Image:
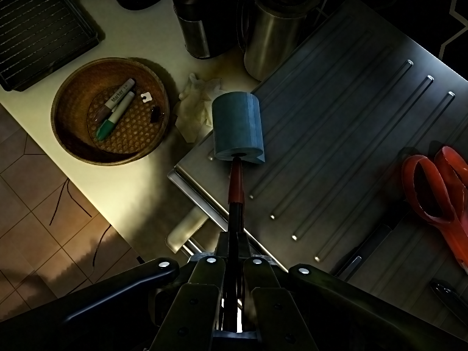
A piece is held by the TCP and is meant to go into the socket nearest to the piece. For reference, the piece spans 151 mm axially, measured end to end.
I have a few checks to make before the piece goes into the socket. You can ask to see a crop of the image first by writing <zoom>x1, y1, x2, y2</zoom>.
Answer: <zoom>190, 120, 290, 220</zoom>
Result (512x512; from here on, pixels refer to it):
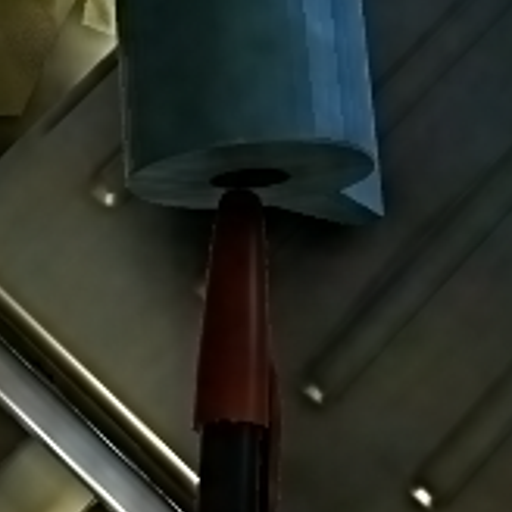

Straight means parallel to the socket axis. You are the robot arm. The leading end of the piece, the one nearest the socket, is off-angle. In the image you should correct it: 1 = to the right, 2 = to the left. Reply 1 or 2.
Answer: 2

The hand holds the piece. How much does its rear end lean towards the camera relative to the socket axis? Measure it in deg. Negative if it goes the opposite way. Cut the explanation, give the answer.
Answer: 13.9

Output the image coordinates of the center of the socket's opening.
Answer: (251,179)

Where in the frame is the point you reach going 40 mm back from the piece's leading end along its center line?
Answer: (229,450)

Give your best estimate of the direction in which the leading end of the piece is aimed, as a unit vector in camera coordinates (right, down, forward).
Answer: [0.05, -0.92, 0.38]

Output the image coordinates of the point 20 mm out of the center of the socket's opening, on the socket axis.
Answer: (261,306)

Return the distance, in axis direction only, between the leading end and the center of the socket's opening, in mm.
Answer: 2.3 mm

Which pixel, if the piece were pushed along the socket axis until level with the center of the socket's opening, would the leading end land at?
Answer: (239,183)

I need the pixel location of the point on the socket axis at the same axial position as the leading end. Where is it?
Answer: (252,193)

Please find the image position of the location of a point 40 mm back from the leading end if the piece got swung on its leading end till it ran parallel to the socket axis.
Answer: (260,455)
